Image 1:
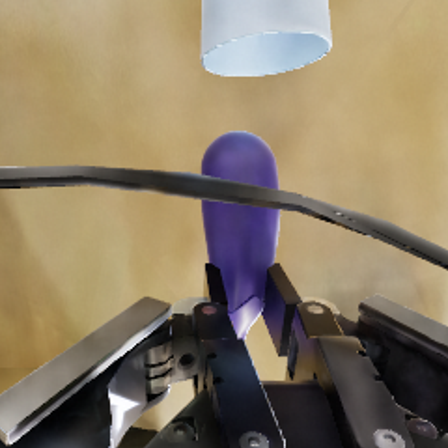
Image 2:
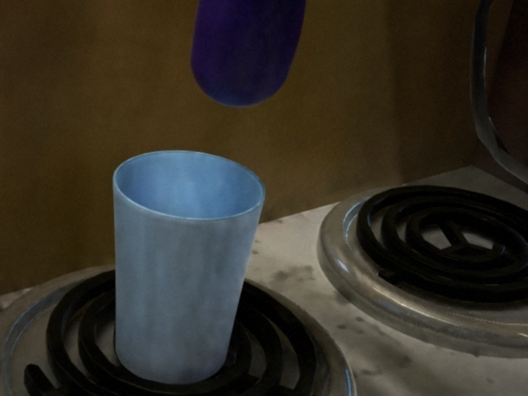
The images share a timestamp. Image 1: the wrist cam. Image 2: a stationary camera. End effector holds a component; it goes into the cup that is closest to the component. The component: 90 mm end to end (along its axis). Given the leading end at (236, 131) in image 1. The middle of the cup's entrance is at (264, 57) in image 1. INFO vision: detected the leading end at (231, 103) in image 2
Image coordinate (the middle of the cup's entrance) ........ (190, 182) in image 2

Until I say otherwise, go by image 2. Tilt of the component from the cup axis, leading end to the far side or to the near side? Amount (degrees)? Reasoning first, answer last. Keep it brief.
Leading end at (231, 103)
20 mm back along its center line: (242, 43)
If it were straight, that would be at (239, 41)
The difference has a component of 1.2 px to the near side
At about 1.0 px/mm, that's 1.2 / 1.0 = 1.2 mm
Its back end leans asin(1.2 / 20) = 3° that way, so its leading end points to the far side
So: far side, 3°
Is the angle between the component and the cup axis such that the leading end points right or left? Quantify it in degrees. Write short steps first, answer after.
Leading end at (231, 103)
20 mm back along its center line: (242, 43)
If it were straight, that would be at (239, 41)
The difference has a component of 3.7 px right
At about 3.32 px/mm, that's 3.7 / 3.32 = 1.1 mm
Its back end leans asin(1.1 / 20) = 3° that way, so its leading end points left
So: left, 3°
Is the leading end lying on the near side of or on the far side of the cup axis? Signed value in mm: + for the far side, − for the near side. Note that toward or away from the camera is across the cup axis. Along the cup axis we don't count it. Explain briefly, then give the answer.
Image 2: leading end at (231, 103), cup at (190, 182)
Image 1: leading end at (236, 131), cup at (264, 57)
Let g be the gap along the axis, d the offset away from image 2's camera, and s the offset to the right in image 2
s ≈ 9.8 mm
In image 2 it looks 26.1 mm out along the axis: 0.9 g + 0.44 d - 0.01 s = 26.1
In image 1 it looks -12.0 mm across the axis (right is positive): -0.68 d - 0.73 s = -12.0
Solving: g = 25.6 mm, d = 7.1 mm
So: +7.1
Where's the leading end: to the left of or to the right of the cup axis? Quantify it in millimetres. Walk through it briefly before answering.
Leading end at (231, 103), cup at (190, 182)
Gap along the axis ≈ 25.8 mm
Pushed straight in, it lands at (221, 176)
Its miss has a component of 30.6 px right
Scale that way ≈ 3.12 px/mm
Offset = 30.6 / 3.12 = 9.8 mm
So: right, 9.8 mm
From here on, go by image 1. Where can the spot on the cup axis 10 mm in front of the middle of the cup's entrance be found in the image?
(265, 85)
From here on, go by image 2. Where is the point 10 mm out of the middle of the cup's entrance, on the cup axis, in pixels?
(193, 154)
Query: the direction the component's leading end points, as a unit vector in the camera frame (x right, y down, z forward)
[-0.19, 0.85, 0.50]
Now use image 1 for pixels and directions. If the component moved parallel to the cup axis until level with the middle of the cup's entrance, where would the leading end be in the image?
(232, 60)
